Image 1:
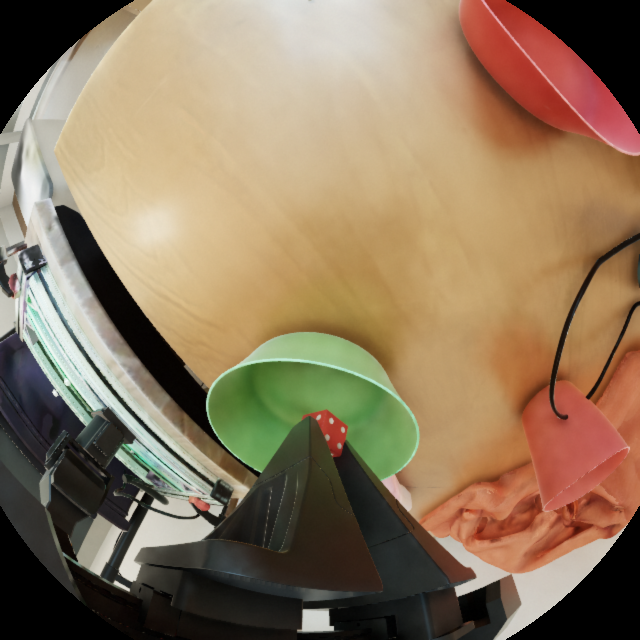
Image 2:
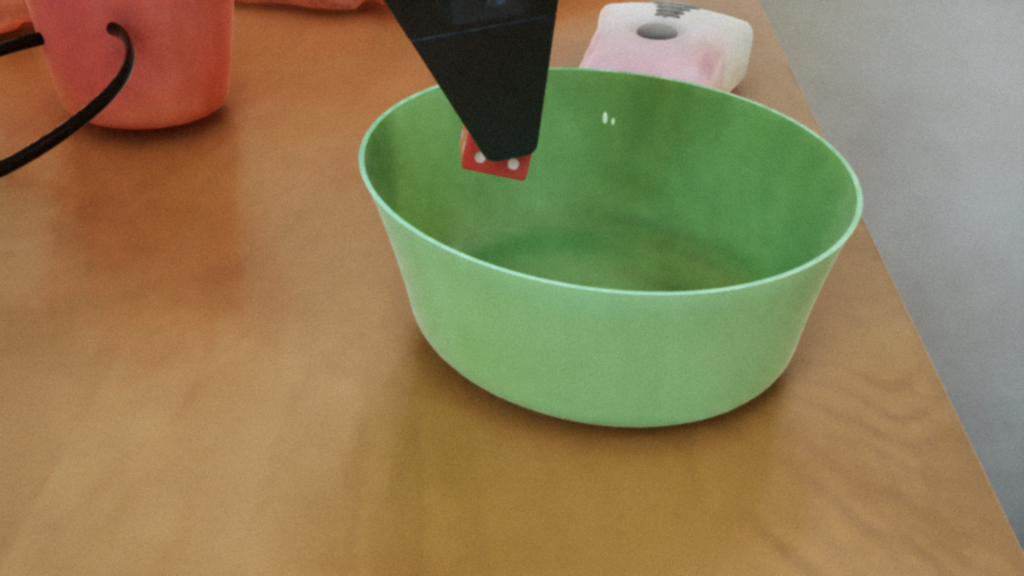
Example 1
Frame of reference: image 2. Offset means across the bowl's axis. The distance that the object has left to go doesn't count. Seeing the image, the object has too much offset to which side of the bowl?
The left
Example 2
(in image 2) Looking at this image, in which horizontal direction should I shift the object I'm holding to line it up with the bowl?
To the right.
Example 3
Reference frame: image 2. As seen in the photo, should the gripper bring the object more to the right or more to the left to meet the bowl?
It should bring it more to the right.
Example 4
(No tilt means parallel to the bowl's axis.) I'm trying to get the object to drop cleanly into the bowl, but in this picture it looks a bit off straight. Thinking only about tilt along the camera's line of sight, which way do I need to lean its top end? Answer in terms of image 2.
Toward the camera
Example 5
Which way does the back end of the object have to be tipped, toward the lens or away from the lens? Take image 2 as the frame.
Toward the lens
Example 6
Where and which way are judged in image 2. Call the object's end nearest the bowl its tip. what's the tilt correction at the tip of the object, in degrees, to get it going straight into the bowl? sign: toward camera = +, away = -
-5°
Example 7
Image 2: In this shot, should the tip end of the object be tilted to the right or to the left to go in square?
It should be tilted to the right.
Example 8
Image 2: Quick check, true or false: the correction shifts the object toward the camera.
False
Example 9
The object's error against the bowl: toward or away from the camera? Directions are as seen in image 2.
Toward
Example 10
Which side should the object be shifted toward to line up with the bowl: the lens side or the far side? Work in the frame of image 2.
the far side
